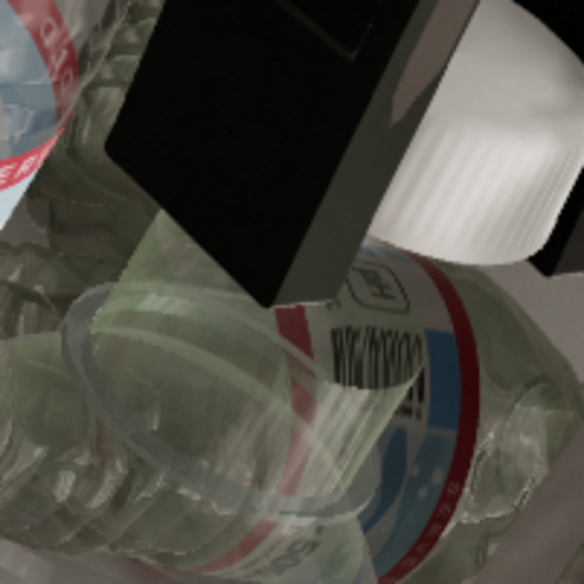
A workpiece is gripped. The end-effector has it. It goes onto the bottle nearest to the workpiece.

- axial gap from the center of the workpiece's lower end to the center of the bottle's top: 23.3 mm
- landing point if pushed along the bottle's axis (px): (250,383)
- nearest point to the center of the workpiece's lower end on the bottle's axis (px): (367,168)
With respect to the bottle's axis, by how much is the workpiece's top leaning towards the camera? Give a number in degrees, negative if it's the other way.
-1
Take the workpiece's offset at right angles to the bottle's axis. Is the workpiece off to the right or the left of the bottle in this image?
The right
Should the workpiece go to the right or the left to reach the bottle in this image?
The left
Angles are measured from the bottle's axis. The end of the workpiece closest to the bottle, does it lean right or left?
It leans right.
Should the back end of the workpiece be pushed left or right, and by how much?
Right, 5°
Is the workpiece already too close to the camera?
No
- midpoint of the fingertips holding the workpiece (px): (347,212)
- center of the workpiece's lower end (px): (390,158)
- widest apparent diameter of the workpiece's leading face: 351 px
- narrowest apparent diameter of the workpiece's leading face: 151 px
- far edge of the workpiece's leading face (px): (430,95)
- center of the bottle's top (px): (226,394)
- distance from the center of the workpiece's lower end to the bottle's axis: 3.8 mm
